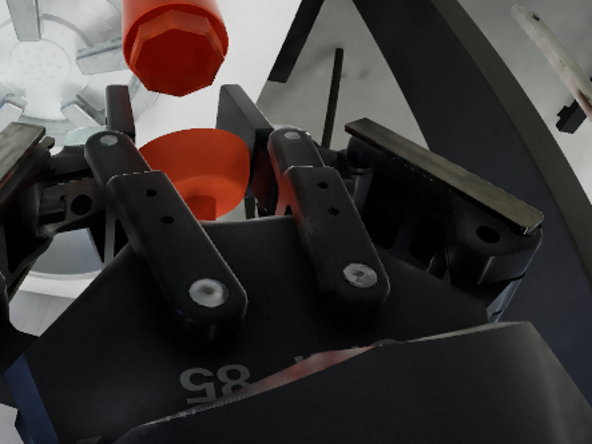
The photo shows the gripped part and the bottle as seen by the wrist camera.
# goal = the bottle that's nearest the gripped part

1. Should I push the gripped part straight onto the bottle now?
Not yet. Tilt the gripped part's rear end 5° left and 7° toward the camera, pivoting on its leading end. Shift the gripped part 12.6 mm toward the camera. Then guide it straight on.
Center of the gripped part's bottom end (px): (187, 164)
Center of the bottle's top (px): (177, 62)
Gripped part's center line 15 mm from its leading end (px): (194, 210)
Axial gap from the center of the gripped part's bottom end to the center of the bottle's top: 30.2 mm
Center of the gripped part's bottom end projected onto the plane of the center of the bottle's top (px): (183, 92)
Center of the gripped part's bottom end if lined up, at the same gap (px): (181, 134)
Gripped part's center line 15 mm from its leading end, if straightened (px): (189, 207)
